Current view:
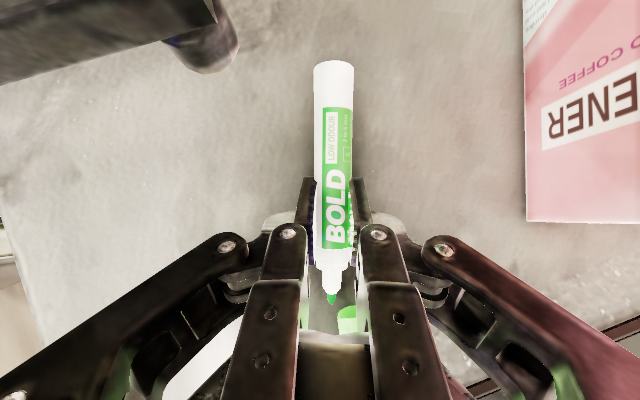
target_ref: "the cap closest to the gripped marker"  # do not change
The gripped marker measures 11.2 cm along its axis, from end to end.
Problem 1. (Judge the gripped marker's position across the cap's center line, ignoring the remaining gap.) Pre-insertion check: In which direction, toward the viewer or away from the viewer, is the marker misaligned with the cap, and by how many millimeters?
Away from the viewer, 3.8 mm
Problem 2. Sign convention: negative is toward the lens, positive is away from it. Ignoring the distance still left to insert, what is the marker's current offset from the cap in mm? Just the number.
3.8
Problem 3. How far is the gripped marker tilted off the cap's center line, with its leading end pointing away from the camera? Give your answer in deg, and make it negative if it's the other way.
+9
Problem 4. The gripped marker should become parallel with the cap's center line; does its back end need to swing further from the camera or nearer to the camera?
Further
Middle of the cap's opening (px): (352, 311)
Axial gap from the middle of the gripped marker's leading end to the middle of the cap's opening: 4.2 mm
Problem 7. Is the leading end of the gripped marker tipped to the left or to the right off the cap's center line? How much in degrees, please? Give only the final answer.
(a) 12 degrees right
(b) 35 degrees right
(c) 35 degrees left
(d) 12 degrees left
d
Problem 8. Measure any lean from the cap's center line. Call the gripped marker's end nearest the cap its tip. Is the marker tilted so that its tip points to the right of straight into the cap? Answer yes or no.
no
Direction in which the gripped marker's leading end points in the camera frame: [0.00, 1.00, 0.08]
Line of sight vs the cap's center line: 69 degrees
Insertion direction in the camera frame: [0.21, 0.98, -0.07]
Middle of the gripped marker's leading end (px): (331, 303)
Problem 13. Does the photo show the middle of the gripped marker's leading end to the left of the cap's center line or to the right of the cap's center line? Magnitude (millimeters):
Left, 9.1 mm
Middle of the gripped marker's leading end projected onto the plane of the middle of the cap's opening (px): (333, 312)
